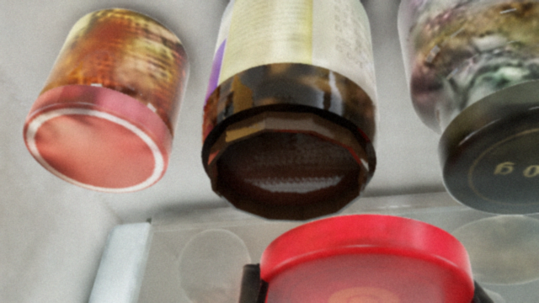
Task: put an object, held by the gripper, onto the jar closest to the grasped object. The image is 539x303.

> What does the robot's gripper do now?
Shift the object 0.024 m to the left and 0.002 m toward the viewer. Then guide it straight on.
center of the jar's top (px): (287, 181)
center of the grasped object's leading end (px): (361, 268)
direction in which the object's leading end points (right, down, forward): [0.06, -0.77, 0.64]
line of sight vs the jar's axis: 54 degrees
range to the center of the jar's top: 17.8 cm

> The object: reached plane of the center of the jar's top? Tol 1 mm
no
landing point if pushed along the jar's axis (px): (355, 184)
